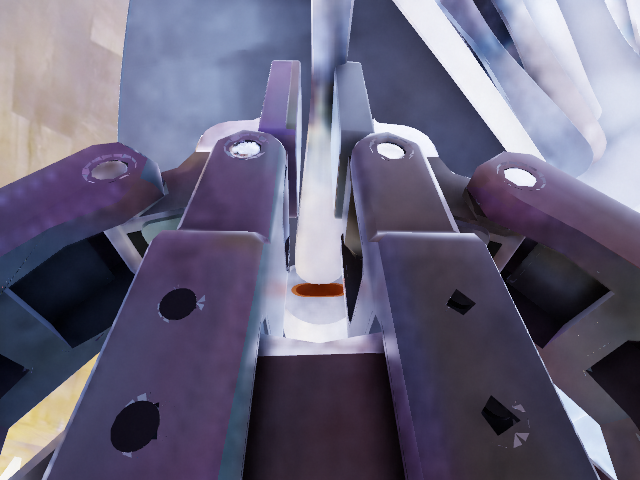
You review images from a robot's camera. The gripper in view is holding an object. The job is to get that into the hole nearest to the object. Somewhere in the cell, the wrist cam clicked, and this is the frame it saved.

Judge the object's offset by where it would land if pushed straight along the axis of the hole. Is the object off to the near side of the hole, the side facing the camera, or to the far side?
near
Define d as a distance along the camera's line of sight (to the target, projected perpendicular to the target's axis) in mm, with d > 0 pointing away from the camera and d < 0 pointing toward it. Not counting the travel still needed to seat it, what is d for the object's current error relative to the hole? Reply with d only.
-1.8
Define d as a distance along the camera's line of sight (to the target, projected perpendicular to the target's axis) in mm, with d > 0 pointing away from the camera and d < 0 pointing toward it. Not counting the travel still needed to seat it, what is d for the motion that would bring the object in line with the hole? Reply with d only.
1.8
